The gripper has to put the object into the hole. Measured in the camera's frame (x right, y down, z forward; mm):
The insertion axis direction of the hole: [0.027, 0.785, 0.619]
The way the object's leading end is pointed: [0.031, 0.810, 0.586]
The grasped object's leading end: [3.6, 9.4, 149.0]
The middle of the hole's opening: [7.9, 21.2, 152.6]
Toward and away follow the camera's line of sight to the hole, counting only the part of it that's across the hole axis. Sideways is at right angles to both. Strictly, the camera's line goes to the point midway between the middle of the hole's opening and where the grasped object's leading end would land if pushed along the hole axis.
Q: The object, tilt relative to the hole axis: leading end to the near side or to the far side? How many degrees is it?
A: Near side, 2.4°

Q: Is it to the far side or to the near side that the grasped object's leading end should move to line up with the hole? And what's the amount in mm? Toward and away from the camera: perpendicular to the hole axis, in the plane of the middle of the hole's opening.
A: Near side, 4 mm

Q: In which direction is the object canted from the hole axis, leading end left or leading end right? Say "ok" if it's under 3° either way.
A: ok

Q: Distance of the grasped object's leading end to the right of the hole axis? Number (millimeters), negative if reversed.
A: -4
